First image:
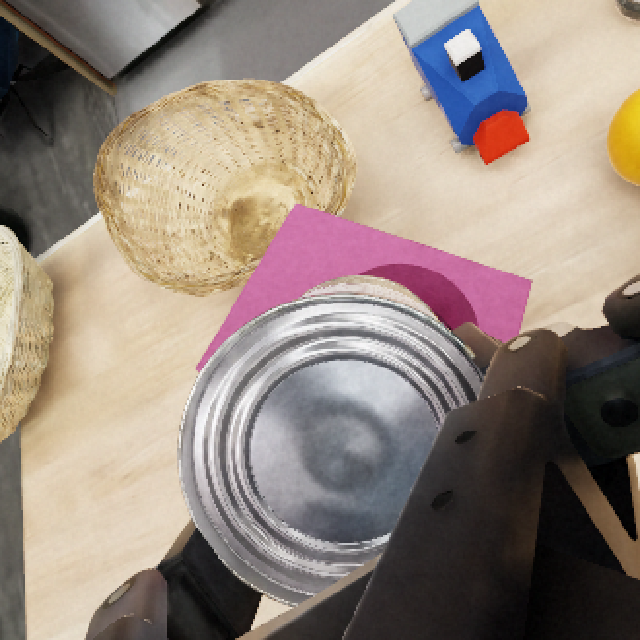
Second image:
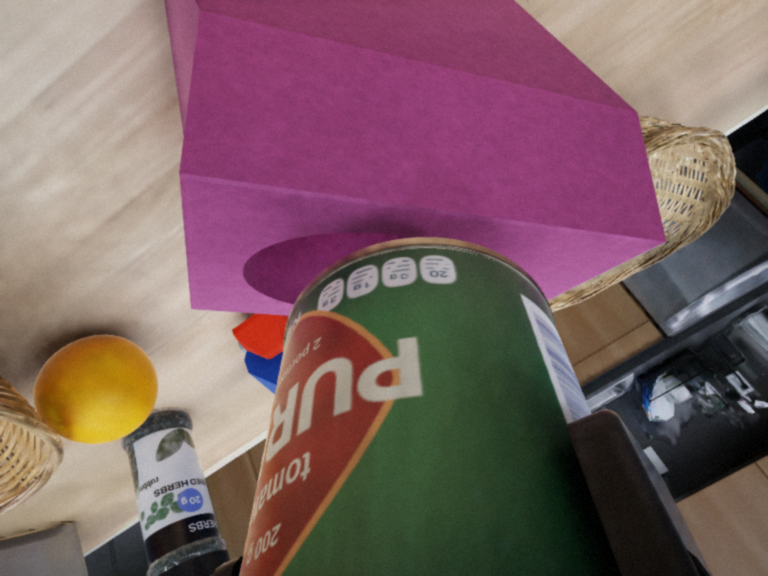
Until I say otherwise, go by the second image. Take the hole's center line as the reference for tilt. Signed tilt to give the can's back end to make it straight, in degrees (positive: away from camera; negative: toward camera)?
+33.0°
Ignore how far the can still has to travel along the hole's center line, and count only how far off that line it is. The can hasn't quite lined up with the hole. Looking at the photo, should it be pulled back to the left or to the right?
It should be pulled back to the left.
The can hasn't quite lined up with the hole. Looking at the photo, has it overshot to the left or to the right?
It has overshot to the right.
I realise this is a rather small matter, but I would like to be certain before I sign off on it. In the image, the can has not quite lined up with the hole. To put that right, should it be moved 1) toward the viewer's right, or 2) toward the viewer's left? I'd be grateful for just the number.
2
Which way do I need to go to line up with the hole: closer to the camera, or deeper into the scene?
Deeper into the scene.
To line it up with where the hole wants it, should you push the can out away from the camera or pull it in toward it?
Push out
